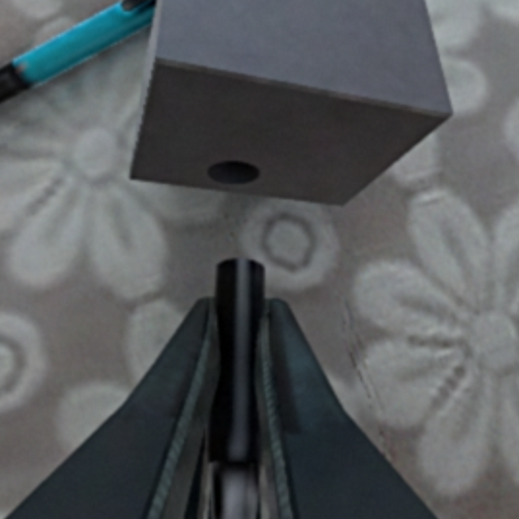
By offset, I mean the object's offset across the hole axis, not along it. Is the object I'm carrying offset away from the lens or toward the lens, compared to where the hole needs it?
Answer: It's offset away from the lens.
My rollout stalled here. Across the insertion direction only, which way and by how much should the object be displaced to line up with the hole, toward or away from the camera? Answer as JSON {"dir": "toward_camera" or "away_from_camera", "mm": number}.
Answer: {"dir": "toward_camera", "mm": 5.5}
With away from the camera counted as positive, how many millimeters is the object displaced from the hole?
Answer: 5.5 mm
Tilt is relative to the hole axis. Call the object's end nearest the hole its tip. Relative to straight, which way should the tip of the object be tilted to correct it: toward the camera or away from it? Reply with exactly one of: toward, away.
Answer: toward
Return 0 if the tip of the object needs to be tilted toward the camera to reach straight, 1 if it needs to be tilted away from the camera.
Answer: 0
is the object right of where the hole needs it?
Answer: yes
